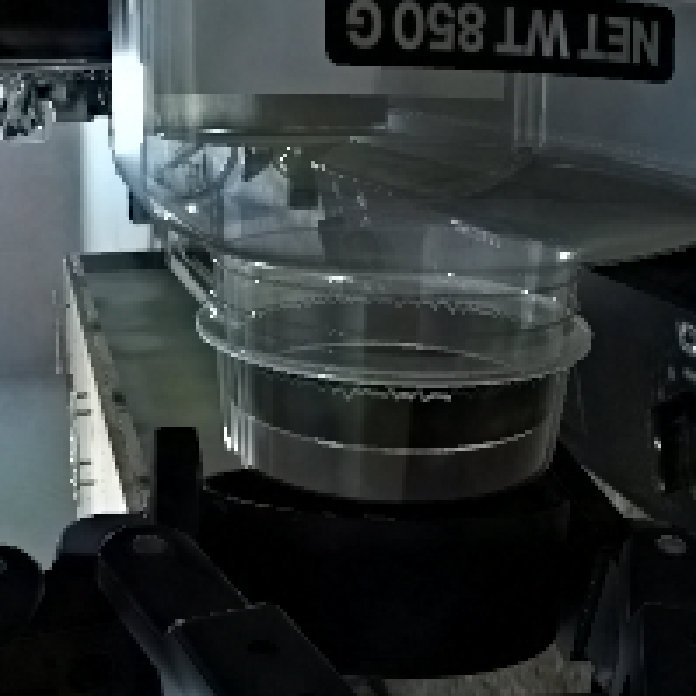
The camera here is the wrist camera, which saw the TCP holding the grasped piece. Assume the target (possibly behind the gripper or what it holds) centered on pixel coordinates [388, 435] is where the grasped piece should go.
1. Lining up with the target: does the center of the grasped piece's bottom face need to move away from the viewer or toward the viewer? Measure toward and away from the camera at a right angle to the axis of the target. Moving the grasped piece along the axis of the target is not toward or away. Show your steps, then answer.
Leading end at (382, 487), target at (388, 435)
Gap along the axis ≈ 7.1 mm
Pushed straight on, it lands at (385, 441)
Its miss has a component of 6.0 px toward the viewer
Scale that way ≈ 2.44 px/mm
Offset = 6.0 / 2.44 = 2.5 mm
Final answer: away

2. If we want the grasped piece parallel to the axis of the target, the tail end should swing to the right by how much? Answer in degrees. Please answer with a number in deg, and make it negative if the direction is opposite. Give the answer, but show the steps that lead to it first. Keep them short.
Leading end at (382, 487)
20 mm back along its center line: (375, 619)
If it were straight, that would be at (374, 606)
The difference has a component of 1.8 px to the right
At about 6.57 px/mm, that's 1.8 / 6.57 = 0.3 mm
Its tail end leans asin(0.3 / 20) = 1° that way, so its leading end points to the left
Final answer: -1

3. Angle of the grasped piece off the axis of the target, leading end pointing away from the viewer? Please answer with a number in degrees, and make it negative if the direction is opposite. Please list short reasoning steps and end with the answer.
Leading end at (382, 487)
20 mm back along its center line: (375, 619)
If it were straight, that would be at (374, 606)
The difference has a component of 17.5 px toward the viewer
At about 3.32 px/mm, that's 17.5 / 3.32 = 5.3 mm
Its tail end leans asin(5.3 / 20) = 15° that way, so its leading end points away from the viewer
Final answer: 15

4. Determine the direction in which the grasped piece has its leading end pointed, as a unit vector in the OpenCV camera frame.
[0.03, -1.00, -0.06]
